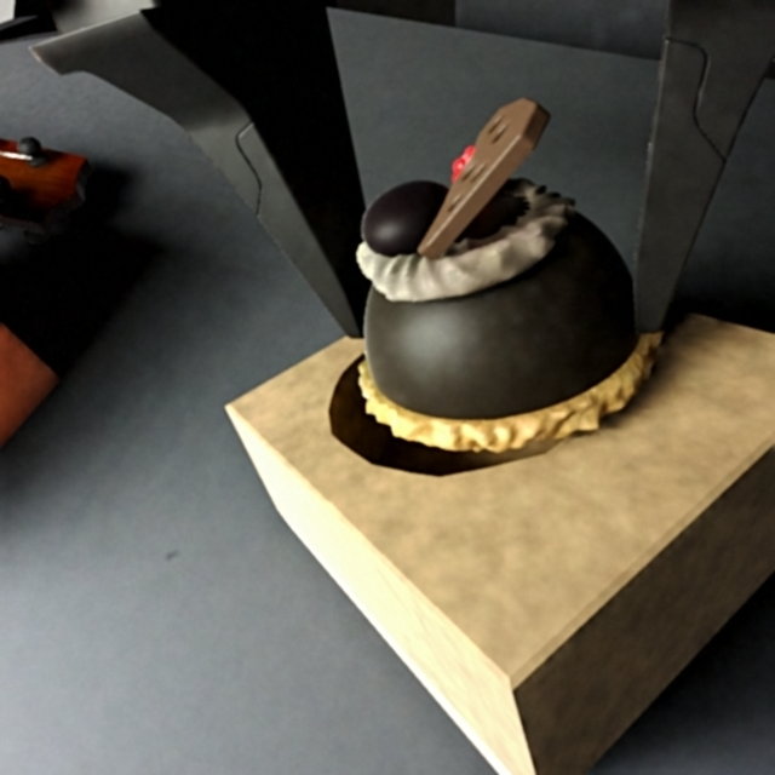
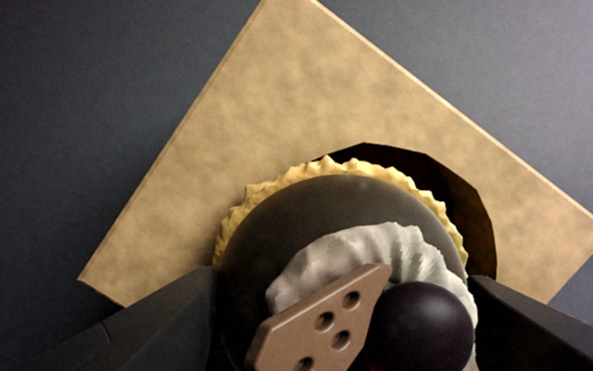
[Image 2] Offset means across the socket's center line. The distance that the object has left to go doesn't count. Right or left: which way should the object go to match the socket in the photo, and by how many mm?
Right, 9.2 mm
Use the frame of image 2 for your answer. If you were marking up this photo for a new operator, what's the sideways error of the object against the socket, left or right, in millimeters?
Left, 9.2 mm
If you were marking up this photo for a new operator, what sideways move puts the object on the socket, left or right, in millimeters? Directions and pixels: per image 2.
Right, 9.2 mm
